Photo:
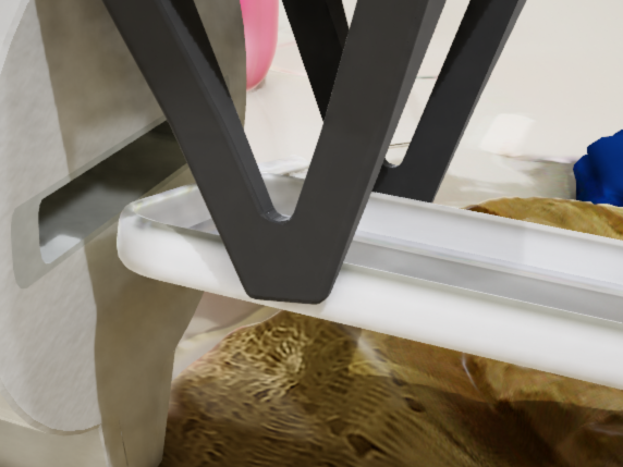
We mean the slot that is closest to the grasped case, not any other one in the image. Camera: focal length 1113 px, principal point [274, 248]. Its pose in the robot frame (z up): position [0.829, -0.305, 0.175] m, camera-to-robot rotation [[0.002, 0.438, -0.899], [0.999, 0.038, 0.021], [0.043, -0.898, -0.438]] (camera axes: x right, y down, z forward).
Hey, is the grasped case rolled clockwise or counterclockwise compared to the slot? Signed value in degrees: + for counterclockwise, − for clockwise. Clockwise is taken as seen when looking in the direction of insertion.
-13

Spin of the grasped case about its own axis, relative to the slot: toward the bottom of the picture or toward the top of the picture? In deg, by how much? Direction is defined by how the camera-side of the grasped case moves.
13° up

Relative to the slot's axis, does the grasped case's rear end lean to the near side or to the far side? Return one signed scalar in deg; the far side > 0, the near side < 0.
1

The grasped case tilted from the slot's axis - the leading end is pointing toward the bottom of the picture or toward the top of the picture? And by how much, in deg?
0°

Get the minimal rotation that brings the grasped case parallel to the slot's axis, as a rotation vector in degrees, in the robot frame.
[0, 0, -1]

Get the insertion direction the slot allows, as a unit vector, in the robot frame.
[-0.38, -0.92, 0.00]

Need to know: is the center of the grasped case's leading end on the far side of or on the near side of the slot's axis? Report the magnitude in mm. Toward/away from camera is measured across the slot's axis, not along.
6.8 mm to the far side

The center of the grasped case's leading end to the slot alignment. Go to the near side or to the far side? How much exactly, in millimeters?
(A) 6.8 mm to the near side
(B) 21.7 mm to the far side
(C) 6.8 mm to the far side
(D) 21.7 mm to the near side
A

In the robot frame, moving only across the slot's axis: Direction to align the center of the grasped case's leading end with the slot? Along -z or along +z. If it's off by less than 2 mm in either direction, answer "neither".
+z

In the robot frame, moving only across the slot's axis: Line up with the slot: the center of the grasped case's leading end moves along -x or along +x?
+x
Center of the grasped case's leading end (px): [174, 208]
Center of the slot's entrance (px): [138, 168]
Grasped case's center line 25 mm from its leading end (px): [282, 231]
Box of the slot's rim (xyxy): [37, 88, 214, 269]
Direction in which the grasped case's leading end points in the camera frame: [-0.93, -0.20, 0.31]
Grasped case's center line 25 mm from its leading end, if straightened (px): [281, 231]
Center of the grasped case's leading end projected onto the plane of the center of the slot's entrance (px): [145, 202]
